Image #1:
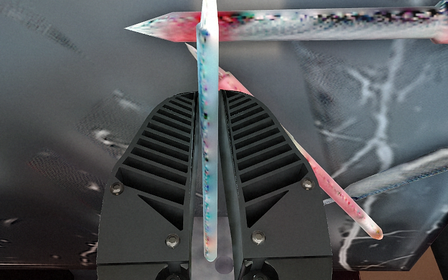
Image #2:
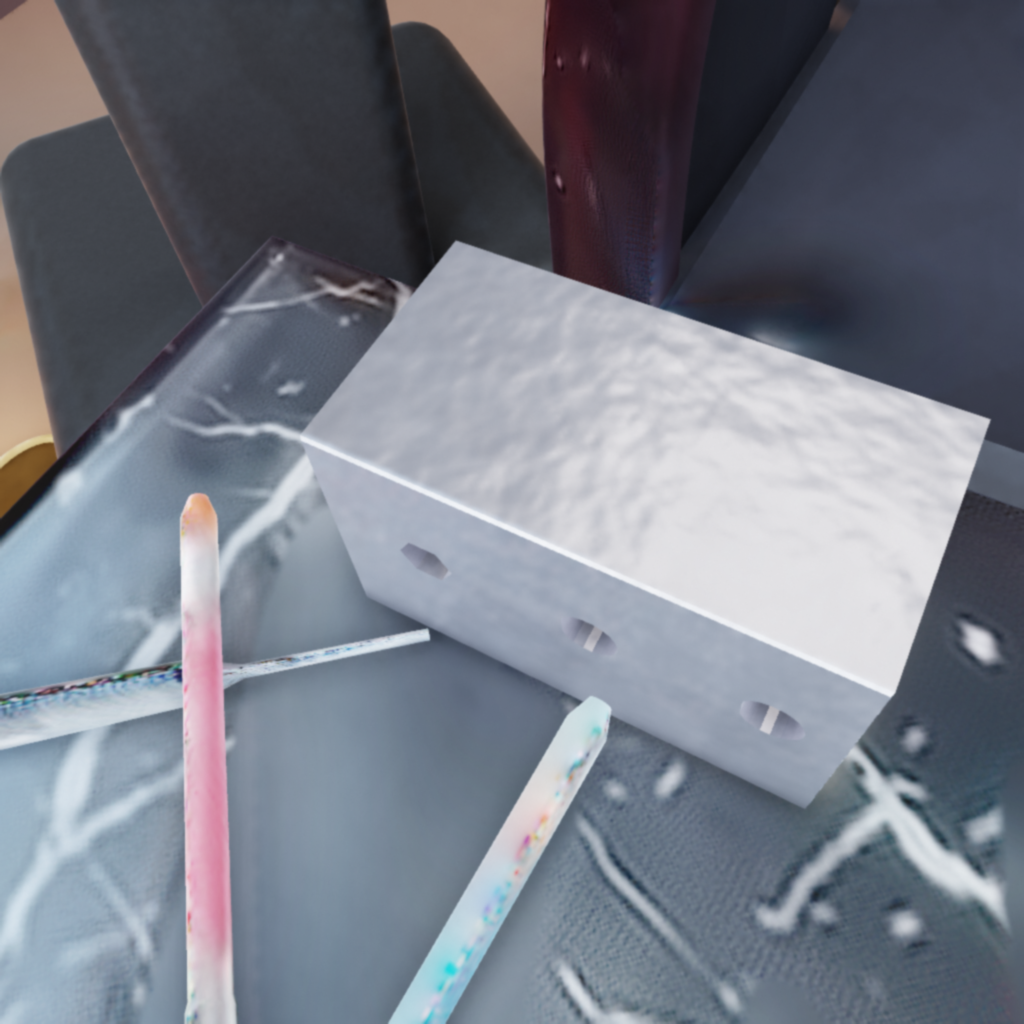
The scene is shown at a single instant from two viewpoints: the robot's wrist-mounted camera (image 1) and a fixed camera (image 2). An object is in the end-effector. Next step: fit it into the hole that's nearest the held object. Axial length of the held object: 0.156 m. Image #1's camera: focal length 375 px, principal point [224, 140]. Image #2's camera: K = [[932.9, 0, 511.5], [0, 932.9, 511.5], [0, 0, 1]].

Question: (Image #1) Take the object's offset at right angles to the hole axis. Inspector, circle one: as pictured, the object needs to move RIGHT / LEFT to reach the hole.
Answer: Right

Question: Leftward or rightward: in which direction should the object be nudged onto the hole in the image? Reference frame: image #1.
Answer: Rightward

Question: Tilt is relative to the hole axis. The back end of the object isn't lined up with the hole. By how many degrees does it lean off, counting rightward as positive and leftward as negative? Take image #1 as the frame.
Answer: +4°

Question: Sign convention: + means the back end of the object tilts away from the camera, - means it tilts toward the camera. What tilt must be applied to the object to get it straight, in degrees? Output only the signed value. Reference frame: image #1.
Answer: -4
